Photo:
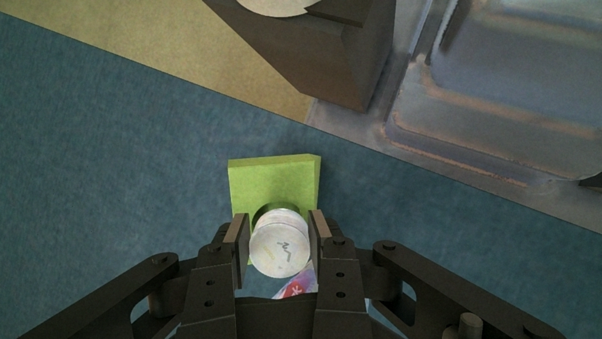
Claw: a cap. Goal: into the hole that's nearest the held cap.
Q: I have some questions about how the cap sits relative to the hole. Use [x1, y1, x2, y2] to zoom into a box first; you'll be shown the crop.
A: [230, 180, 330, 280]
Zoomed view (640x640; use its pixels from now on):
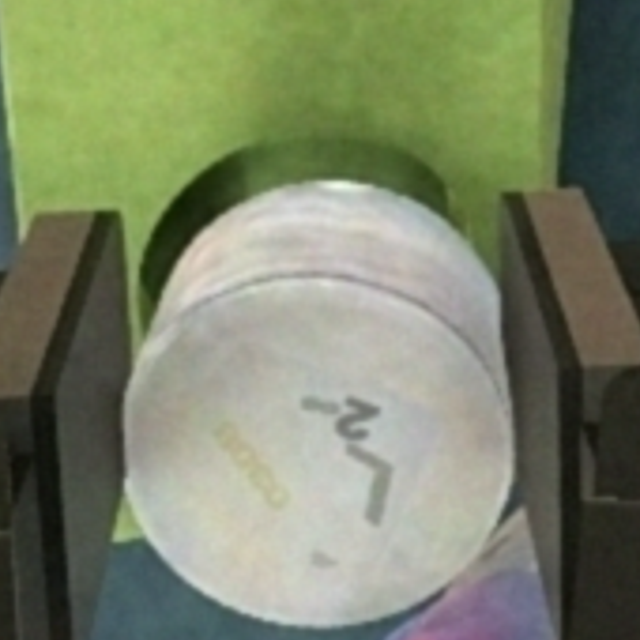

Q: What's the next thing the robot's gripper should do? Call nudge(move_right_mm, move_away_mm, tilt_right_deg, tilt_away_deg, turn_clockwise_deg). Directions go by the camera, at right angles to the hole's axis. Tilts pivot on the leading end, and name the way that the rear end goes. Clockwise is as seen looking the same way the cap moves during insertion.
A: nudge(-0.8, 1.6, 11, 9, 0)
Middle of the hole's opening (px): (309, 284)
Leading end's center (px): (333, 340)
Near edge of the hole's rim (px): (267, 137)
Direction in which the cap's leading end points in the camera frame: [0.00, -0.24, 0.97]
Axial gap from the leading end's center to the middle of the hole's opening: 13.5 mm
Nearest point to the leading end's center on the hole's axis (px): (329, 357)
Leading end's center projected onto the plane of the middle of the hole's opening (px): (312, 268)
